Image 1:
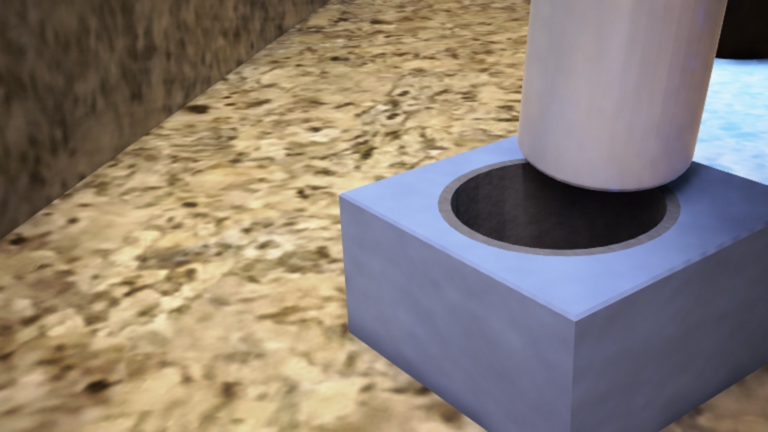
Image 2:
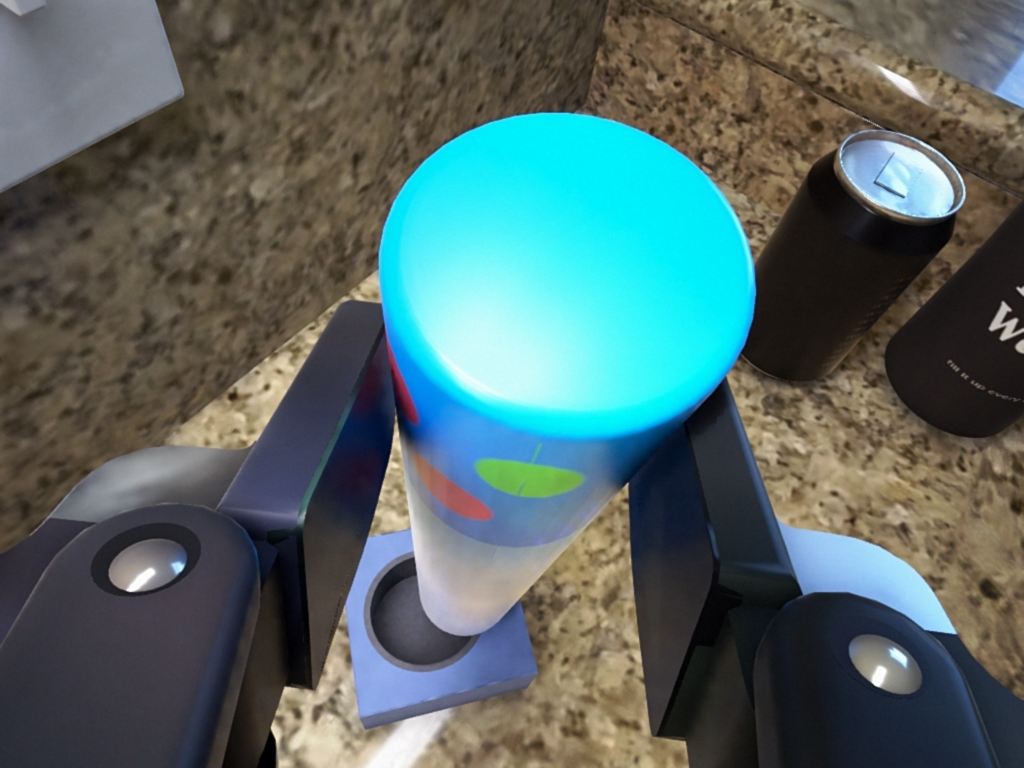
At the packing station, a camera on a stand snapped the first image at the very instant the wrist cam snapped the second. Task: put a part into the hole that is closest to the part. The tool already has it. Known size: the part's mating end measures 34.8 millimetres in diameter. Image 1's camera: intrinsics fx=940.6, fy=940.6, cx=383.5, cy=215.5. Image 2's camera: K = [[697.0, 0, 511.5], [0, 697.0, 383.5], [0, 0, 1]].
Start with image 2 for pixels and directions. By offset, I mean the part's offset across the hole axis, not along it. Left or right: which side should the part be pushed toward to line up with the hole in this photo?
left

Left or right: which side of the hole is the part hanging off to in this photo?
right

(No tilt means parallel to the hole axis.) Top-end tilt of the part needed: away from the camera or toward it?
The top end needs tilting 9° away from the camera.

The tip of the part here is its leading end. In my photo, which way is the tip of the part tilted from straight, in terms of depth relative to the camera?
Away from the camera

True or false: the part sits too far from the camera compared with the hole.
True

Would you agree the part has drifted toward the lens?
No

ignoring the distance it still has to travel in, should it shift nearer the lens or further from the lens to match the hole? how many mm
nearer the lens, 7.3 mm
